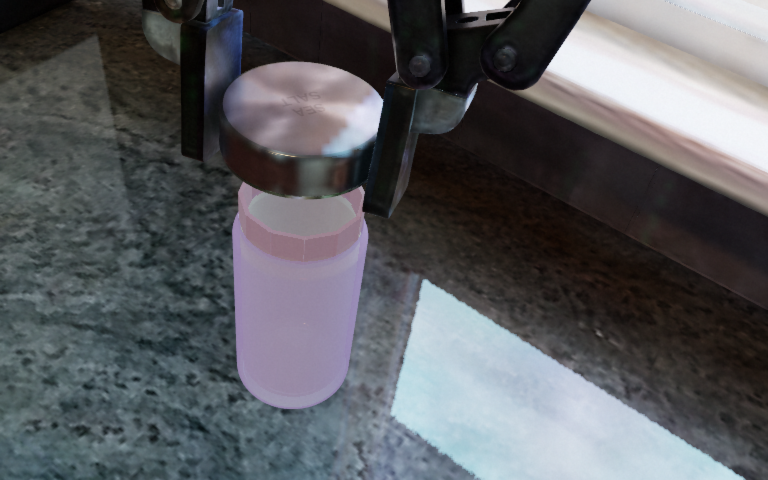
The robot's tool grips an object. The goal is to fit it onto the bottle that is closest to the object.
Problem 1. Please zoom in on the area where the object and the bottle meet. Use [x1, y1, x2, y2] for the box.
[130, 20, 380, 270]
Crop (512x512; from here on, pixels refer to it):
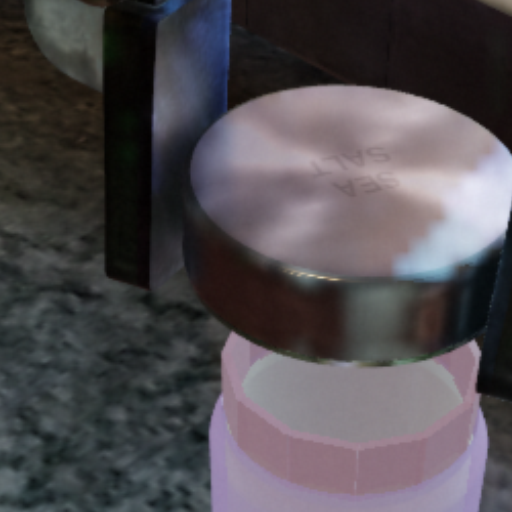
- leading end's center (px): (352, 259)
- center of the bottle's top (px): (355, 356)
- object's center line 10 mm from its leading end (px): (356, 198)
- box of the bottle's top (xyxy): [225, 276, 483, 447]
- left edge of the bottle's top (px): (223, 348)
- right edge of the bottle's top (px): (484, 364)
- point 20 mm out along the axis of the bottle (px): (361, 248)
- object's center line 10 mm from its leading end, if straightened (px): (356, 198)
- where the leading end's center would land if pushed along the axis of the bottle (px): (346, 376)
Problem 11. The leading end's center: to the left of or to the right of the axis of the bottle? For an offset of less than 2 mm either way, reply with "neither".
neither
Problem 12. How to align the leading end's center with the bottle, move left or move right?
right
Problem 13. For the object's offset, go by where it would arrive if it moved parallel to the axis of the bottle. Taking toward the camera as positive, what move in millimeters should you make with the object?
-4 mm
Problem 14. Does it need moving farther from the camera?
Yes.
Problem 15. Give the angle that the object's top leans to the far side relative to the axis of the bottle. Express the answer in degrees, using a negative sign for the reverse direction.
0
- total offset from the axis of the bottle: 5 mm
